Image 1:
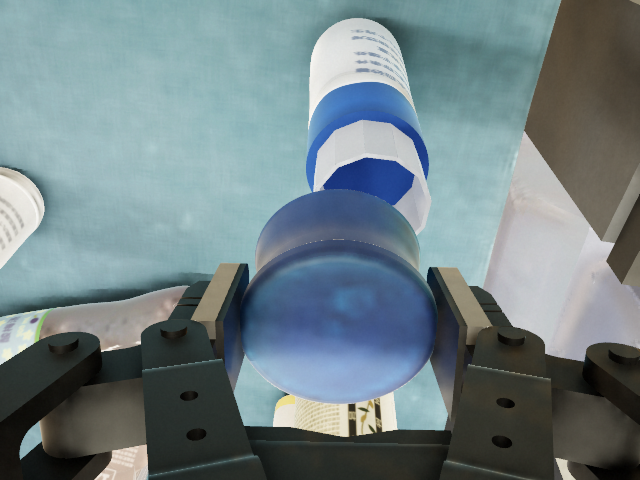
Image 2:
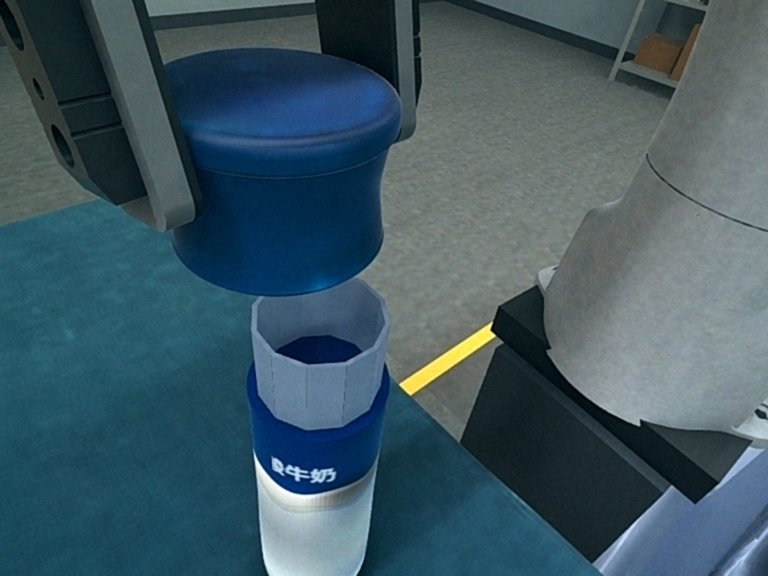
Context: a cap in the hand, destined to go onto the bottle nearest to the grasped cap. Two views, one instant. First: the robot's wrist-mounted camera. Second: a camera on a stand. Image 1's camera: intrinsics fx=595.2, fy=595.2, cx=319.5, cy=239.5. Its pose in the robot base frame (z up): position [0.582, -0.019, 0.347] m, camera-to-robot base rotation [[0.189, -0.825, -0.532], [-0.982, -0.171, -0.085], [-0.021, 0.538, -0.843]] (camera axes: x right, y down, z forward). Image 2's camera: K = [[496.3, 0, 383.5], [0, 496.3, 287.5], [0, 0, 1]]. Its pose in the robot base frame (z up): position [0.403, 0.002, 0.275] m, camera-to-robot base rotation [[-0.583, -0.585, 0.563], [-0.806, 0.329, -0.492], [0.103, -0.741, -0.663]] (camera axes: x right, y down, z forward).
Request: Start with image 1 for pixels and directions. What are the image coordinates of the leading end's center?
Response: [337, 261]

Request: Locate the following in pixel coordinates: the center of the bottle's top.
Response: [371, 207]

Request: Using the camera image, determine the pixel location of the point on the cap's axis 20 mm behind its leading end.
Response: [337, 305]

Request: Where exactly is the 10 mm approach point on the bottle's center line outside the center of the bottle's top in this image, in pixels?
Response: [372, 223]

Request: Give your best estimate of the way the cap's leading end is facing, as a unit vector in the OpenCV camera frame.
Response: [0.02, -0.53, 0.85]

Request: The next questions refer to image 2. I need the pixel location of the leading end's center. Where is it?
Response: [281, 228]

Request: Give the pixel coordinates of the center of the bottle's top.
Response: [321, 314]

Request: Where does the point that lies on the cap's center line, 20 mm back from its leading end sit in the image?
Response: [277, 146]

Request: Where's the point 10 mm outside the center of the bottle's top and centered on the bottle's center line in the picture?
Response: [321, 288]

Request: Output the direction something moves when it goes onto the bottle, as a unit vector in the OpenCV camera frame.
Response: [-0.10, 0.74, 0.66]

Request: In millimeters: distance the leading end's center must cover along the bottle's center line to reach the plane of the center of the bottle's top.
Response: 34 mm

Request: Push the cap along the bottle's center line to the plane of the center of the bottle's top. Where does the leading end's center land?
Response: [285, 330]

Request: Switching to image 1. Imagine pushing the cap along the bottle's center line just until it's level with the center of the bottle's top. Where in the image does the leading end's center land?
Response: [337, 203]

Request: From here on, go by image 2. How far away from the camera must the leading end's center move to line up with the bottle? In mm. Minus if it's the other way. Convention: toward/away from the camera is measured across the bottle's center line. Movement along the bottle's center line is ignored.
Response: 6

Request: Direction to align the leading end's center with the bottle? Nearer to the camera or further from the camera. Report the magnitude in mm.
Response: 6 mm further
